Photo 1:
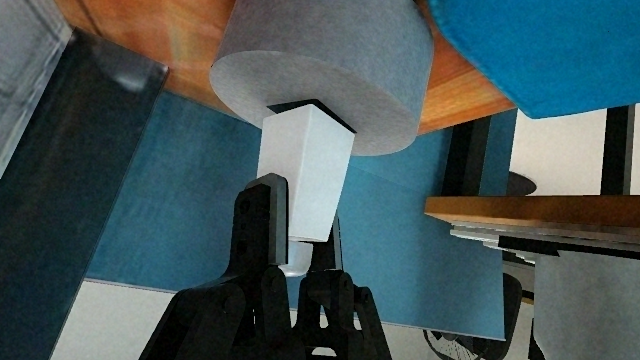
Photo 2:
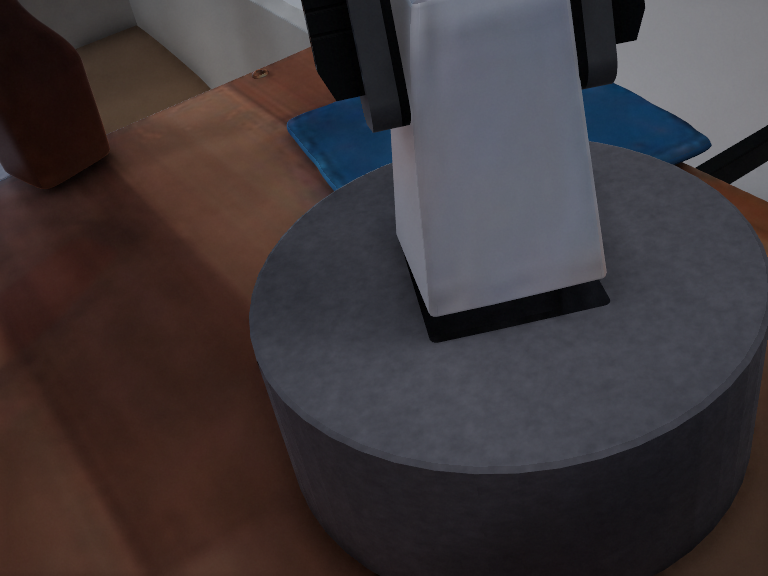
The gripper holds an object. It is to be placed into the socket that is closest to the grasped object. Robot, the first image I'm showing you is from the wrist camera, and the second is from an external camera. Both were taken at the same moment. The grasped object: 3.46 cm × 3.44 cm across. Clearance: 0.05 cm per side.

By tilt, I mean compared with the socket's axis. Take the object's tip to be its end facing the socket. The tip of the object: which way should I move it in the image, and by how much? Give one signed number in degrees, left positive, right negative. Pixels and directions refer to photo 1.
-5°

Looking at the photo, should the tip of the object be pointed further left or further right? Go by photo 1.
It should be pointed further right.

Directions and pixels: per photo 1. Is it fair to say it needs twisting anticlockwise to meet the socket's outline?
No

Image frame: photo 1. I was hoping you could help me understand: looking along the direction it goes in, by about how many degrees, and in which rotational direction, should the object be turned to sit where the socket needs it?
2° clockwise

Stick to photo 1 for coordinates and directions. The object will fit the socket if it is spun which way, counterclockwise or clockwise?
clockwise

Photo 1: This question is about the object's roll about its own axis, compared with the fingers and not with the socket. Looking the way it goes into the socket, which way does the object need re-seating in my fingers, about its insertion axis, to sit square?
Clockwise

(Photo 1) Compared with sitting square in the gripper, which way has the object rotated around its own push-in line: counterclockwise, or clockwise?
It has rotated counterclockwise, by 2 degrees.

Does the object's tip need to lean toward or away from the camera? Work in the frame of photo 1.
It needs to lean toward the camera.

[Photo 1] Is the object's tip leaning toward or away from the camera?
It's leaning away from the camera.

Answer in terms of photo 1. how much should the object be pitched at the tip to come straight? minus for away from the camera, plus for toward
+4°
